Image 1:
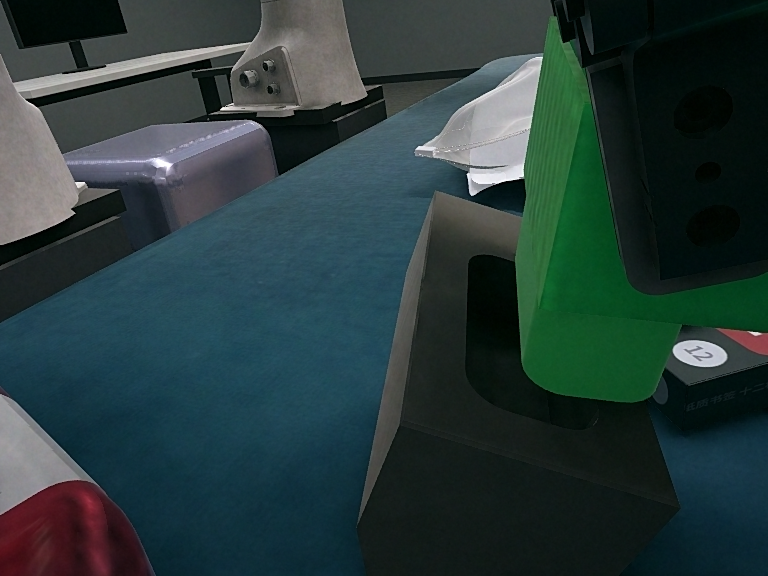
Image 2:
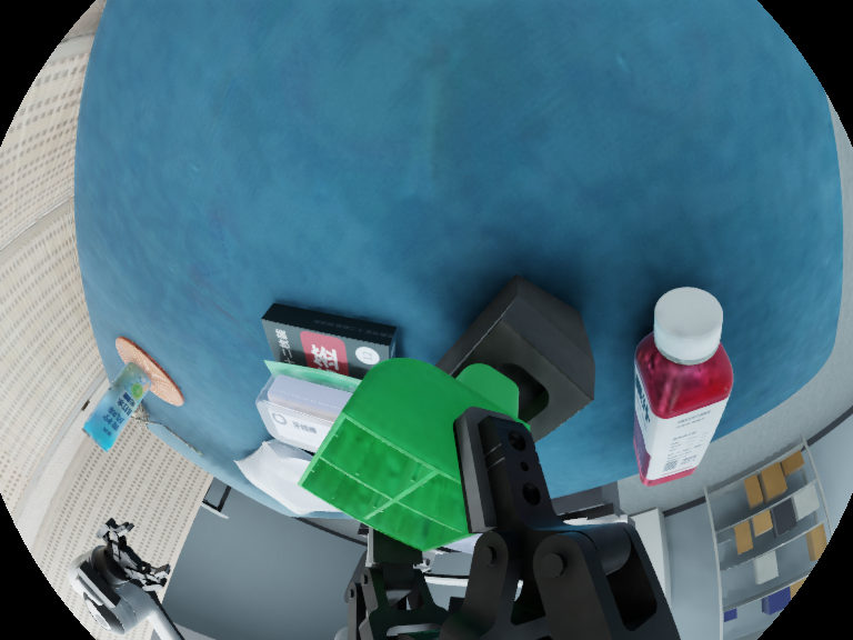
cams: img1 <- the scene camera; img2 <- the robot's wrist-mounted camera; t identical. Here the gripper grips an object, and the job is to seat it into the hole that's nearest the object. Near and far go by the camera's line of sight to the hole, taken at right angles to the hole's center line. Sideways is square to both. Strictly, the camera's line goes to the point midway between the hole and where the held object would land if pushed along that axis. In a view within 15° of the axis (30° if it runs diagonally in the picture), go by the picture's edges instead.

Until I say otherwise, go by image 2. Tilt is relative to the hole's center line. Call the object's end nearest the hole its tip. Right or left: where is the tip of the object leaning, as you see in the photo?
left

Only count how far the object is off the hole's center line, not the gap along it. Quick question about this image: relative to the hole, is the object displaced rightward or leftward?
It's displaced leftward.
